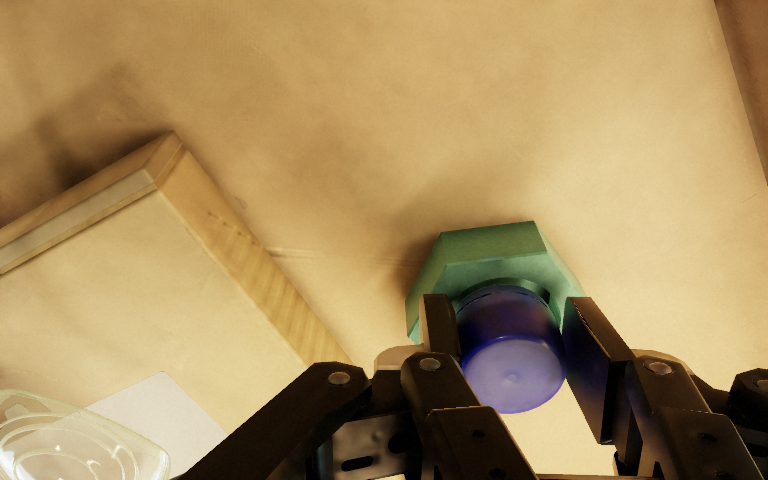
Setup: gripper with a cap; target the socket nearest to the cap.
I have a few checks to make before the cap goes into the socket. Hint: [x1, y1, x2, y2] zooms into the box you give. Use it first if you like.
[360, 220, 590, 450]
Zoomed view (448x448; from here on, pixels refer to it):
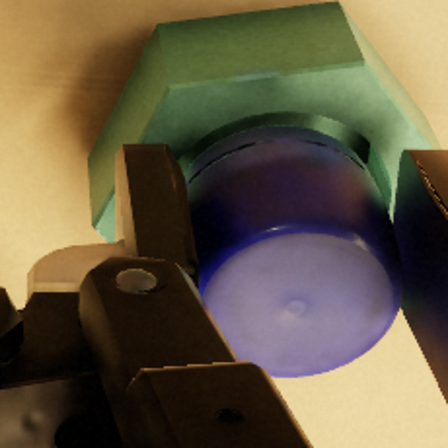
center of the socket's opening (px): (274, 207)
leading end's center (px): (271, 204)
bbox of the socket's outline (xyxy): [157, 111, 390, 294]
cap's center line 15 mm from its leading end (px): (288, 273)
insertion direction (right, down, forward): [-0.01, -0.52, 0.86]
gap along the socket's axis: 1.8 mm
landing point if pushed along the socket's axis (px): (269, 196)
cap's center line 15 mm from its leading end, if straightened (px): (290, 273)
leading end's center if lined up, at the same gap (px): (276, 215)
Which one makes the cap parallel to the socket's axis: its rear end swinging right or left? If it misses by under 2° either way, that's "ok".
ok
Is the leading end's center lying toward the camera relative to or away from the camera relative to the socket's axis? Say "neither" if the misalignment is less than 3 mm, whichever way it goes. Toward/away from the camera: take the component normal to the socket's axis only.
neither
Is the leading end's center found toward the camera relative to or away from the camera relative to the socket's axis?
toward
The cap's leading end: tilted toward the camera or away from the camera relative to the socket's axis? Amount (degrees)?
away, 1°
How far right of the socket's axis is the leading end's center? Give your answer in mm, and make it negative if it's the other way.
-0.2
